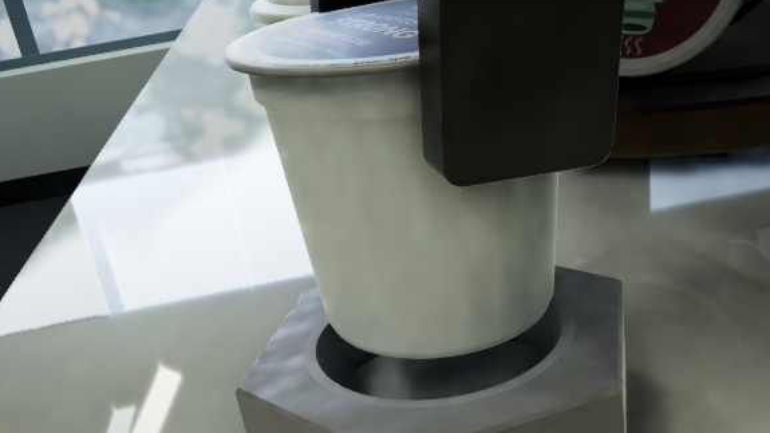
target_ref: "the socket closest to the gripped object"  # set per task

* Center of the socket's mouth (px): [437, 330]
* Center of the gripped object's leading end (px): [439, 303]
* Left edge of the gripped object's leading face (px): [328, 317]
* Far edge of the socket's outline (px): [429, 278]
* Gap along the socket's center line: 3.3 mm
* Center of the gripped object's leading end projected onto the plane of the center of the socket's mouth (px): [442, 320]
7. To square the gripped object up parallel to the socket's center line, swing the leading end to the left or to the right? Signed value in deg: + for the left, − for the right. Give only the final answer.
-1
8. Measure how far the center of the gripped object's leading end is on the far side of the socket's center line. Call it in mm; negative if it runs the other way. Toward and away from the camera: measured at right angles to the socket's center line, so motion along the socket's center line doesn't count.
3.0
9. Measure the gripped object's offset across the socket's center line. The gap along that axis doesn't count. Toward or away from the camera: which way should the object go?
Toward the camera
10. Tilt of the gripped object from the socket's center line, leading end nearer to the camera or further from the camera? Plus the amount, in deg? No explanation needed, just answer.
1° further
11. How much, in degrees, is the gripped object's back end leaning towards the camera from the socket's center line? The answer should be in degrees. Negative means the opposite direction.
1
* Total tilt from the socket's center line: 1°
